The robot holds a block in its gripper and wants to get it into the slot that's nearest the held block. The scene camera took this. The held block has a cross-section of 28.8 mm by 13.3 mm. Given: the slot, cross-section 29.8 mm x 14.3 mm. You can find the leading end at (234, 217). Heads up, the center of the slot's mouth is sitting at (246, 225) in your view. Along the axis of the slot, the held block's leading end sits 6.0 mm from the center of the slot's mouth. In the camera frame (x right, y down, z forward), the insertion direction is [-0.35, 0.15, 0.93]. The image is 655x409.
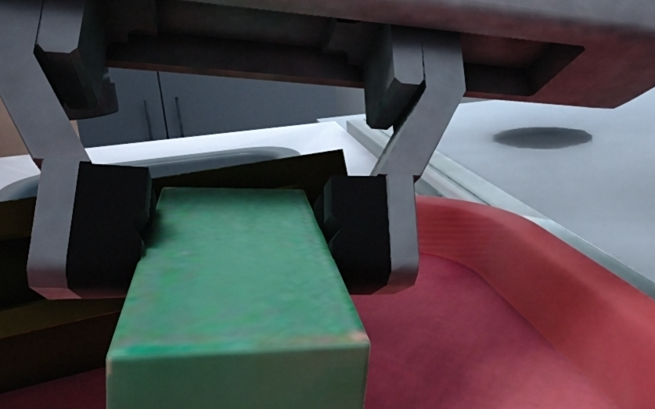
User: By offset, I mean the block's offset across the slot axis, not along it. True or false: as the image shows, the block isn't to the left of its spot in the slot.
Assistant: False
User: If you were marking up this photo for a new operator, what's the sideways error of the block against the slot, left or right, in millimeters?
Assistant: Left, 3.3 mm
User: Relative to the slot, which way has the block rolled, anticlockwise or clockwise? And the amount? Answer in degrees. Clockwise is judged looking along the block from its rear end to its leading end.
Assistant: 11° clockwise
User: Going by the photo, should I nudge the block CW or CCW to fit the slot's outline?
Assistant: Nudge it 11° CCW.
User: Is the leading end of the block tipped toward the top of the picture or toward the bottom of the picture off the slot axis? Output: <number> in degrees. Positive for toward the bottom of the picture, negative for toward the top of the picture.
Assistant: -23
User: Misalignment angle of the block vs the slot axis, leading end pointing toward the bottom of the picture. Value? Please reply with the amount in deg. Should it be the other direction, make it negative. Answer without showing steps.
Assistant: -23
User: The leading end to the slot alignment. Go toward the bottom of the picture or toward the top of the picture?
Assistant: Down
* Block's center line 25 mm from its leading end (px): (236, 266)
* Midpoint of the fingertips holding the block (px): (236, 299)
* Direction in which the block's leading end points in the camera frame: [-0.26, -0.24, 0.93]
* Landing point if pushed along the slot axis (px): (231, 218)
